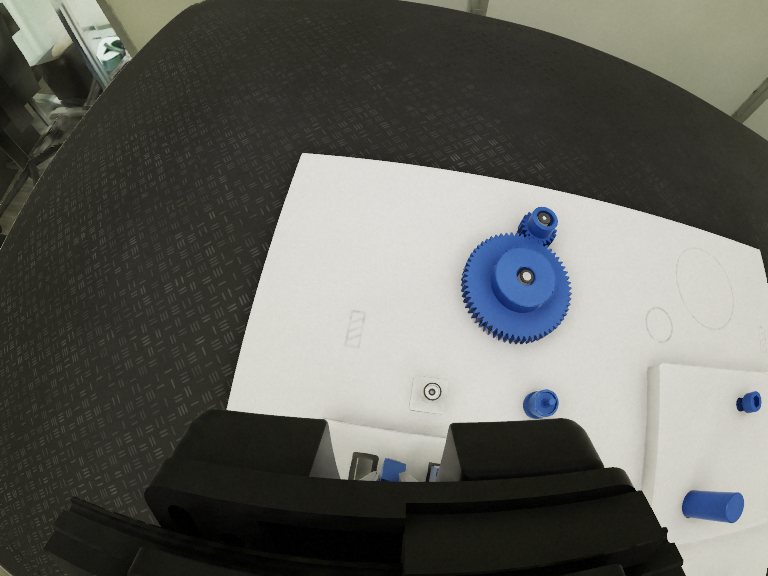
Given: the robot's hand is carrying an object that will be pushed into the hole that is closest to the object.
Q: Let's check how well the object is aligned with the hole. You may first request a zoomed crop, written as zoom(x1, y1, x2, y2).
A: zoom(330, 420, 450, 540)
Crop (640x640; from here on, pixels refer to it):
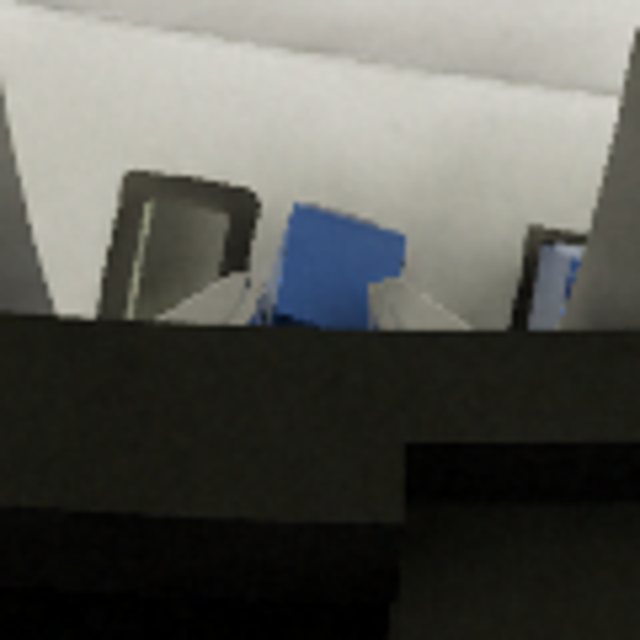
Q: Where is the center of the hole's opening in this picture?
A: (169, 312)
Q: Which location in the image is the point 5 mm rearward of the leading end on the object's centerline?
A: (310, 321)
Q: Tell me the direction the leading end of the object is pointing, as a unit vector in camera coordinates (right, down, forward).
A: [0.01, 0.25, 0.97]
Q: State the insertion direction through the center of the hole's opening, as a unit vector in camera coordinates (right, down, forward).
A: [0.00, 0.37, 0.93]
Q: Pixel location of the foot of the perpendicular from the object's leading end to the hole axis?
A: (168, 313)
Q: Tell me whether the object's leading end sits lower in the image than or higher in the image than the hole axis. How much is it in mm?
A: Higher, 0.6 mm
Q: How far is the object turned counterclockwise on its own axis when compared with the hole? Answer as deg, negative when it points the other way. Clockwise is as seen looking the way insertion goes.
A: -8.2
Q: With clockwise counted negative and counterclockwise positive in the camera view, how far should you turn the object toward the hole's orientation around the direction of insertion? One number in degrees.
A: +8.2°
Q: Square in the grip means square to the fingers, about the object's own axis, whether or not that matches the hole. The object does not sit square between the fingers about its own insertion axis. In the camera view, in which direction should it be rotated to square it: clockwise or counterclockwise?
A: Counterclockwise
